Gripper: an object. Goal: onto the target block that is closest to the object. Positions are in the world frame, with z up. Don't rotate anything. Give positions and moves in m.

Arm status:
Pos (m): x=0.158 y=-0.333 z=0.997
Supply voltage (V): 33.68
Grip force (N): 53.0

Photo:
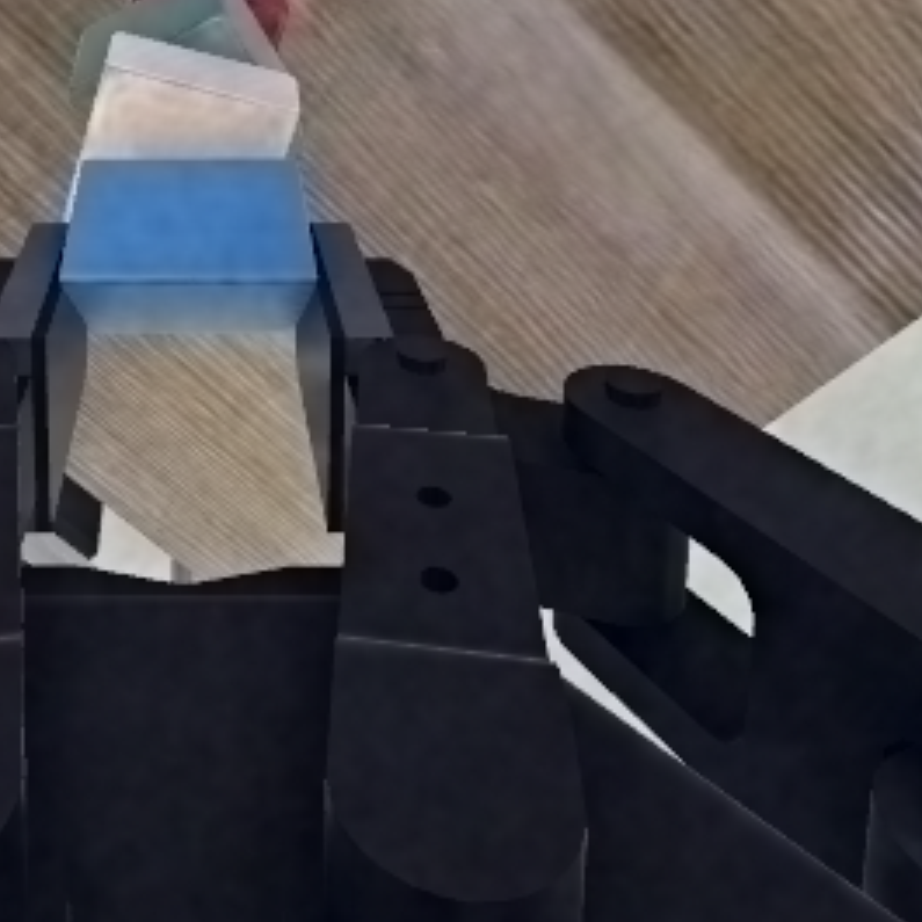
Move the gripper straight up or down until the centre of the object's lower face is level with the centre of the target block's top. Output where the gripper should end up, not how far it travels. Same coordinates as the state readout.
x=0.158 y=-0.333 z=0.980
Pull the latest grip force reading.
53.0 N
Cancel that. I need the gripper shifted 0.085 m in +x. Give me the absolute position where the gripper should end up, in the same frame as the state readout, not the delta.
x=0.243 y=-0.333 z=0.997
